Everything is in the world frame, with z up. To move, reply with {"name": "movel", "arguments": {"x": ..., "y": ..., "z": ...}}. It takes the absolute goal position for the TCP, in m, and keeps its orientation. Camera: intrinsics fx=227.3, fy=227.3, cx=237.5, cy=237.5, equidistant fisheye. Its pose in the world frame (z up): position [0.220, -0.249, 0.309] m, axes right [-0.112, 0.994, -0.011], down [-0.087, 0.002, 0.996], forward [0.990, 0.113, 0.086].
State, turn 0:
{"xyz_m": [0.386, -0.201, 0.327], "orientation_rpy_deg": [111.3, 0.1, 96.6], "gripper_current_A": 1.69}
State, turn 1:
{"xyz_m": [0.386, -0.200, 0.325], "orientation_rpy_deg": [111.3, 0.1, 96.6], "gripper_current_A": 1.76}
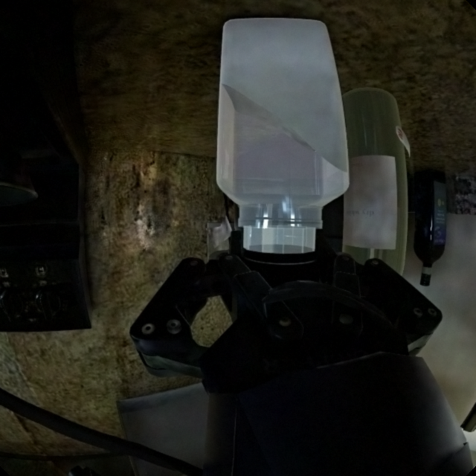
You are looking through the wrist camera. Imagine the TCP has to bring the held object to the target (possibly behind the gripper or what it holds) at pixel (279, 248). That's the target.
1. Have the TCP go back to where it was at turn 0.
{"name": "movel", "arguments": {"x": 0.386, "y": -0.201, "z": 0.327}}
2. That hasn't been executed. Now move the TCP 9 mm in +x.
{"name": "movel", "arguments": {"x": 0.395, "y": -0.200, "z": 0.325}}
